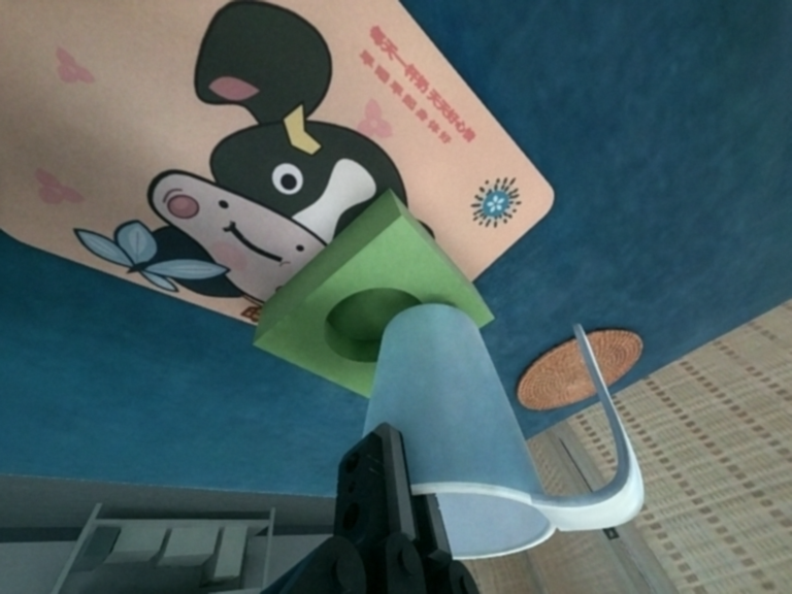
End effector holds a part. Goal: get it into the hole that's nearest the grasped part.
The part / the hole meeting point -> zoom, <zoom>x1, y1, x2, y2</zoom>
<zoom>220, 234, 580, 594</zoom>
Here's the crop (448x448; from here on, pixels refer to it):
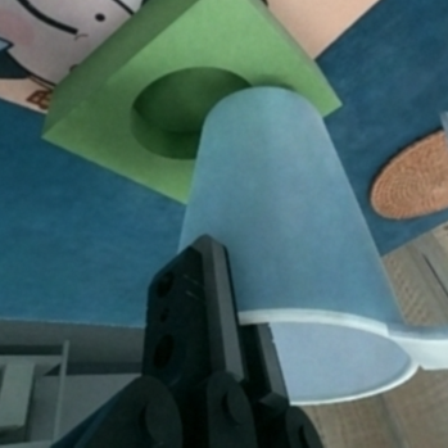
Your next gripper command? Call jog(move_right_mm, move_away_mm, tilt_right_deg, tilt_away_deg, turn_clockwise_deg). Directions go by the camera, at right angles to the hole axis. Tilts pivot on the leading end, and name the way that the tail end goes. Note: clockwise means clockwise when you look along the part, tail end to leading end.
jog(-31.7, -14.3, 11, 6, 0)
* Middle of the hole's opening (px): [196, 118]
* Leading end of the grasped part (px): [262, 130]
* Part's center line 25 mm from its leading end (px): [265, 167]
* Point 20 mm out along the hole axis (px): [201, 148]
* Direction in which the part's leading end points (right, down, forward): [0.03, -0.59, 0.81]
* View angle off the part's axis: 45°
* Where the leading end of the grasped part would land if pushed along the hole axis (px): [258, 120]
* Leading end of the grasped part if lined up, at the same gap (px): [198, 128]
